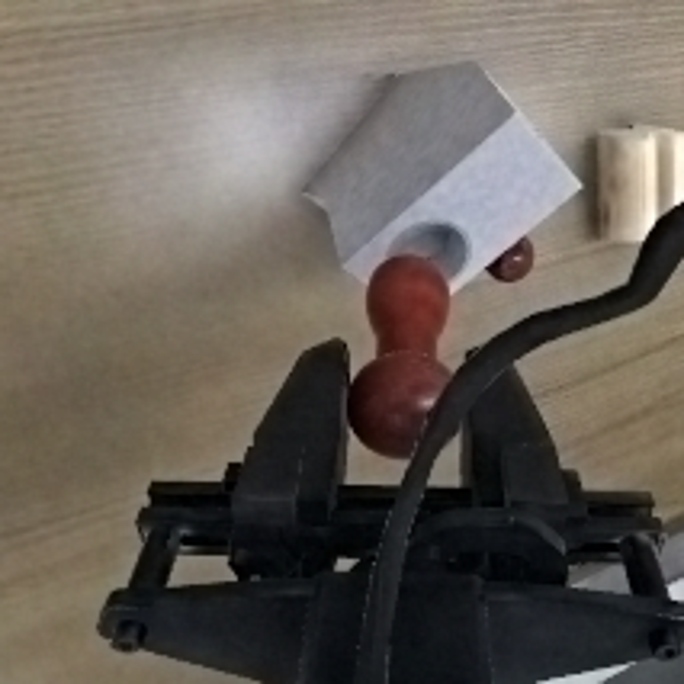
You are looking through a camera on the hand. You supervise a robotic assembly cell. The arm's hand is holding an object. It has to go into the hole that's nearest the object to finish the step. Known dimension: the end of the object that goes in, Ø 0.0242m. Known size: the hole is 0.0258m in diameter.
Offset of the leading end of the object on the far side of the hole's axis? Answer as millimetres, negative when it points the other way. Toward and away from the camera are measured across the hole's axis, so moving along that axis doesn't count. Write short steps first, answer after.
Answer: Leading end at x=408, y=286, hole at x=428, y=257
Gap along the axis ≈ 19.0 mm
Pushed straight in, it lands at x=395, y=248
Its miss has a component of 20.6 px nearer to the camera
Scale that way ≈ 2.46 px/mm
Offset = 20.6 / 2.46 = 8.4 mm
=> -8.4
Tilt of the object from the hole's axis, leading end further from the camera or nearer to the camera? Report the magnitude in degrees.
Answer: 7° further
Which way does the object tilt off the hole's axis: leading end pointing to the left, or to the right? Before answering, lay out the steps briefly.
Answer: Leading end at x=408, y=286
50 mm back along its center line: x=405, y=415
If it were straight, that would be at x=455, y=418
The difference has a component of 45.1 px to the left
At about 4.28 px/mm, that's 45.1 / 4.28 = 10.5 mm
Its tail end leans asin(10.5 / 50) = 12° that way, so its leading end points to the right
=> right
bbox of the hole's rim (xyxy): [389, 224, 467, 288]
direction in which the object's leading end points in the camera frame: [0.00, -0.56, 0.83]
